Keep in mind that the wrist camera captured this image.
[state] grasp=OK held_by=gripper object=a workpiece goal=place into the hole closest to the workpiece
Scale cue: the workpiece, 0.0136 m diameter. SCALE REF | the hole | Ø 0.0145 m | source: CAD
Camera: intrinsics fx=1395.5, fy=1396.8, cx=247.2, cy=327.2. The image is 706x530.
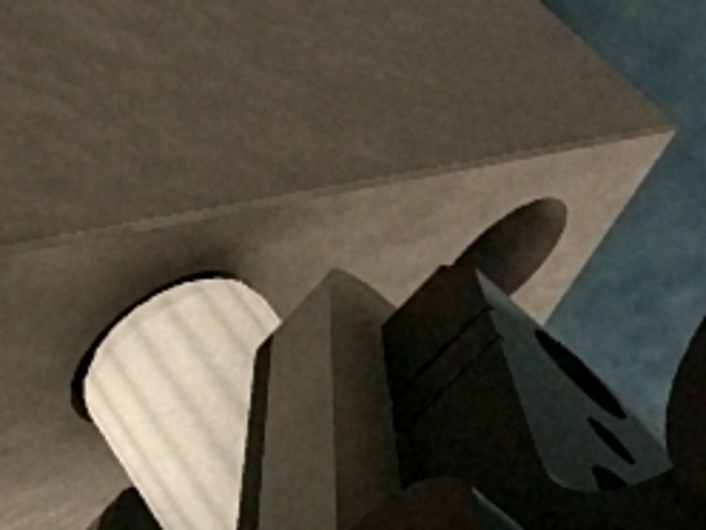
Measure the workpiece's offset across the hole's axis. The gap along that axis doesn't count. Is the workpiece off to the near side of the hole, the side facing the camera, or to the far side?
near

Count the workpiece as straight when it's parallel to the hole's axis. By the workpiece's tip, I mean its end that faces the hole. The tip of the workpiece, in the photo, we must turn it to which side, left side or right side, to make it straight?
left

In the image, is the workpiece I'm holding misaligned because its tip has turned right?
Yes

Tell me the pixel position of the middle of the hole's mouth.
(163, 350)

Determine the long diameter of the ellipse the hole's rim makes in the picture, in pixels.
214 px

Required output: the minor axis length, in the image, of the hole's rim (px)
102 px

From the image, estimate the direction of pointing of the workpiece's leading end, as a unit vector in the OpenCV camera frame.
[-0.52, -0.71, 0.47]

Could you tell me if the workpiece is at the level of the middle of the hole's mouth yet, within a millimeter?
yes

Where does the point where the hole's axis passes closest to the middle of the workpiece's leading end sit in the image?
(167, 354)

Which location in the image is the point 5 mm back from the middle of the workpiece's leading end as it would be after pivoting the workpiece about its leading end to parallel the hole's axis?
(206, 394)

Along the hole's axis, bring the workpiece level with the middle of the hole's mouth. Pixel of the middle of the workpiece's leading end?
(162, 336)

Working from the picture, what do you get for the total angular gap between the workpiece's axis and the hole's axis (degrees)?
2 degrees
